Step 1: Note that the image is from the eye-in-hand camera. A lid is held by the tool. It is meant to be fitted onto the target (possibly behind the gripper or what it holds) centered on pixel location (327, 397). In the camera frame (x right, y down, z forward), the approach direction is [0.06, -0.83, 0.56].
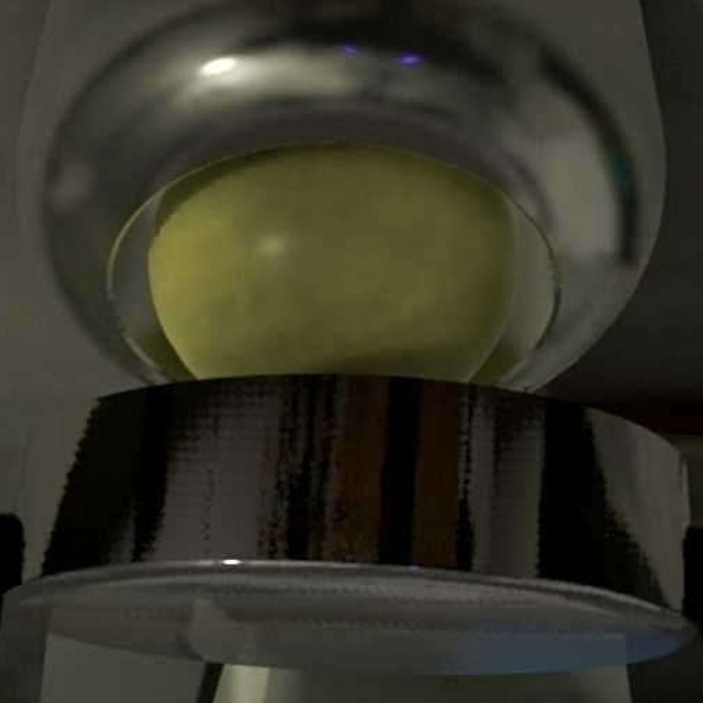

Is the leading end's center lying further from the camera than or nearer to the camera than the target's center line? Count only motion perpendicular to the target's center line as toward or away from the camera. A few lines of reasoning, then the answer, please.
Leading end at (345, 483), target at (327, 397)
Gap along the axis ≈ 12.6 mm
Pushed straight on, it lands at (347, 378)
Its miss has a component of 19.5 px nearer to the camera
Scale that way ≈ 5.37 px/mm
Offset = 19.5 / 5.37 = 3.6 mm
Final answer: Nearer

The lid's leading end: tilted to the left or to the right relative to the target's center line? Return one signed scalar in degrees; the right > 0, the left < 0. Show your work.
Leading end at (345, 483)
10 mm back along its center line: (342, 585)
If it were straight, that would be at (343, 576)
The difference has a component of 0.4 px to the left
At about 10.61 px/mm, that's 0.4 / 10.61 = 0.0 mm
Its tail end leans asin(0.0 / 10) = 0° that way
Final answer: 0

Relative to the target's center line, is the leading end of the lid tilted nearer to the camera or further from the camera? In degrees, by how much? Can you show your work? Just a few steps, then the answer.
If it were straight, the lid would be seen about 60° from end-on
It's seen about 75° from end-on
Its tail end leans 75 - 60 = 15° further from the camera, so its leading end points nearer to the camera
Final answer: 15 degrees nearer
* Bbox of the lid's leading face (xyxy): [20, 373, 686, 549]
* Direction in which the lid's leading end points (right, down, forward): [0.05, -0.95, 0.32]
